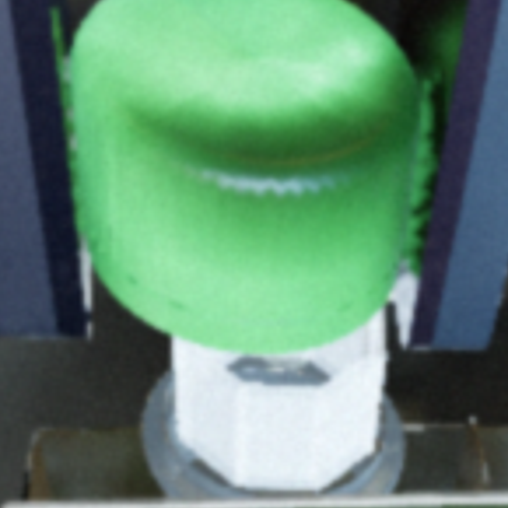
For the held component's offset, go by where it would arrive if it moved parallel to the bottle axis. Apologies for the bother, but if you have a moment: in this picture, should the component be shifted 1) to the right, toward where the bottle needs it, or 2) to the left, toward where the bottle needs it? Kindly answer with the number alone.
1

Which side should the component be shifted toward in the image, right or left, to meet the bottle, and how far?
Right, 3.2 mm

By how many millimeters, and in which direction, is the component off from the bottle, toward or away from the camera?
2.6 mm toward the camera
